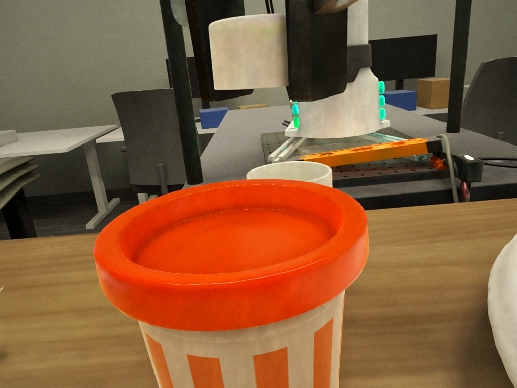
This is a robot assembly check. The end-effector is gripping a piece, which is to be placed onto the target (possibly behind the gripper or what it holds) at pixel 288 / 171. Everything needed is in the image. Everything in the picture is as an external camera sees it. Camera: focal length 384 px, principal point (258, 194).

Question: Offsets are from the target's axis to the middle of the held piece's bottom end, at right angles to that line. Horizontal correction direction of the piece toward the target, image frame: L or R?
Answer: R

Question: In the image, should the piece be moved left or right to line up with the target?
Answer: Right

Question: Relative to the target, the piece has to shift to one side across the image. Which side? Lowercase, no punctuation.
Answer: right
